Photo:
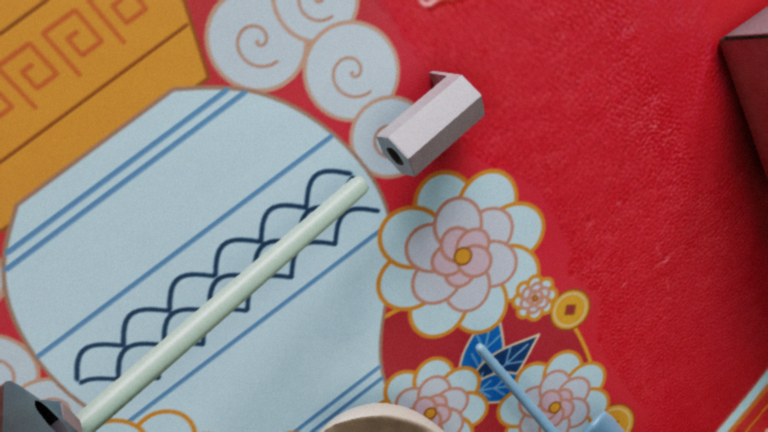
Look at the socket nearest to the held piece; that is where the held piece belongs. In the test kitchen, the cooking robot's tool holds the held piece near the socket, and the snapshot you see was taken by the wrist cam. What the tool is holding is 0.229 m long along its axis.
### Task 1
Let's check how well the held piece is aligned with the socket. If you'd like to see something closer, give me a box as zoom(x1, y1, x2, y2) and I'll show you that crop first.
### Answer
zoom(290, 110, 450, 270)
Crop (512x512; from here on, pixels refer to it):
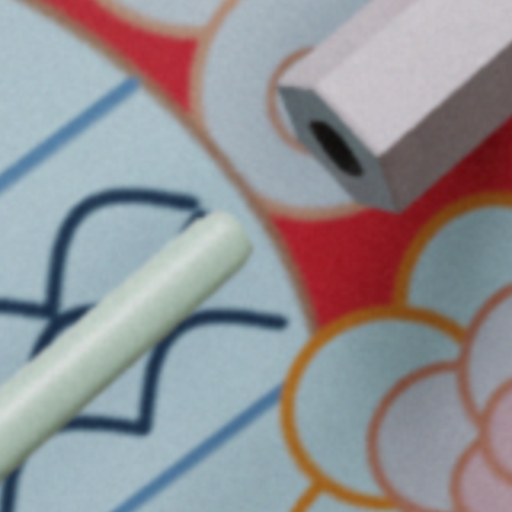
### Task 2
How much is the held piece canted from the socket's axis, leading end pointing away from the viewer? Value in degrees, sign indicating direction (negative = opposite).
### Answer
15
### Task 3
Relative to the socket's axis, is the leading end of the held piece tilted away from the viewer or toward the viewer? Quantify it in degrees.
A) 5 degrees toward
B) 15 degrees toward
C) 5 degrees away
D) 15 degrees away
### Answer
D
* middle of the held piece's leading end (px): (236, 229)
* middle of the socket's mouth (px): (336, 148)
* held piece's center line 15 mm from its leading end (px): (129, 322)
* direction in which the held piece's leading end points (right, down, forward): [0.65, -0.60, 0.46]
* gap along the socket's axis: 13 mm
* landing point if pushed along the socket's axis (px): (333, 145)
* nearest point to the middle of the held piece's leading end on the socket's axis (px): (239, 232)
